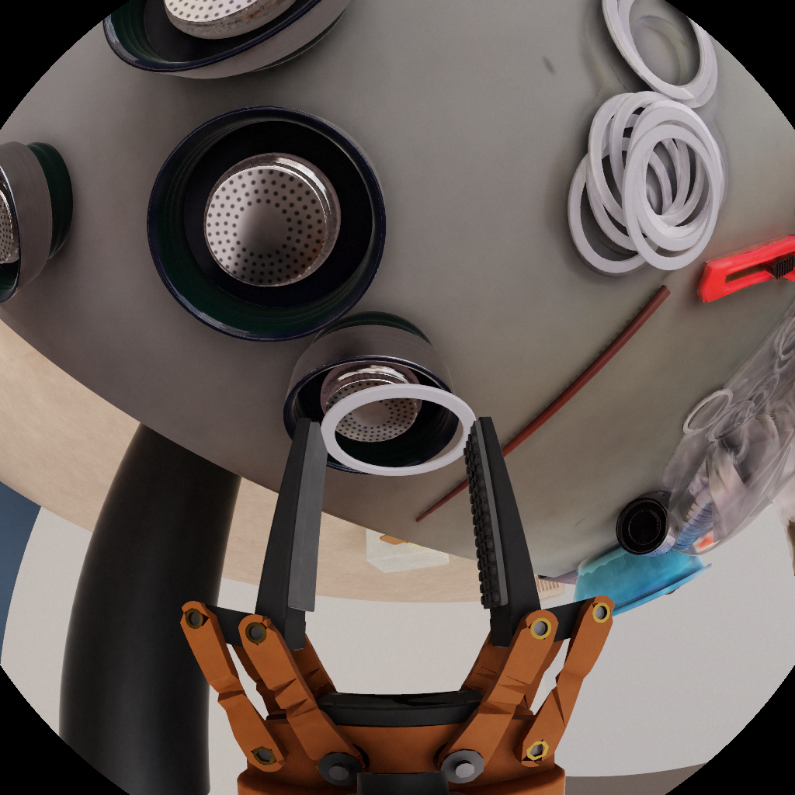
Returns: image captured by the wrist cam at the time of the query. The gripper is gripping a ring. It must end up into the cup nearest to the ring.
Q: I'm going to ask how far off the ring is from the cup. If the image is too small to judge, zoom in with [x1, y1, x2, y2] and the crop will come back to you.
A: [250, 200, 620, 570]
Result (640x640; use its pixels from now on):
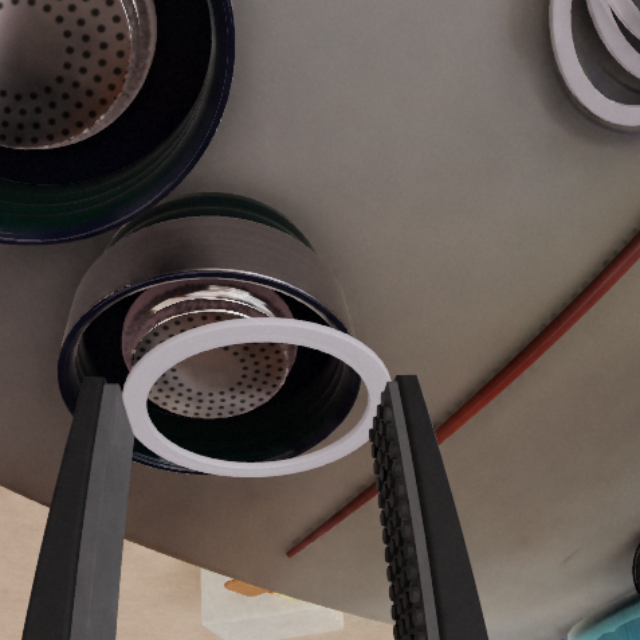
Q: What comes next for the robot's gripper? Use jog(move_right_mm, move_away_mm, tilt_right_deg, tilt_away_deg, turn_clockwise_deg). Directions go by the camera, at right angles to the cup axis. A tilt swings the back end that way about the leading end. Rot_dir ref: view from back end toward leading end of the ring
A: jog(-10.5, -0.4, 1, -5, 0)
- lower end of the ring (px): (257, 408)
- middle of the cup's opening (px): (209, 394)
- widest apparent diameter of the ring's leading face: 269 px
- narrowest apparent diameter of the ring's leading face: 154 px
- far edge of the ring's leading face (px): (256, 471)
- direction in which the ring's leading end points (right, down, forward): [-0.03, -0.76, 0.65]
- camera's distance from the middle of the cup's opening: 12.7 cm
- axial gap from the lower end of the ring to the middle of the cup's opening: 4.2 mm
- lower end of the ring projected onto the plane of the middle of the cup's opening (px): (256, 393)
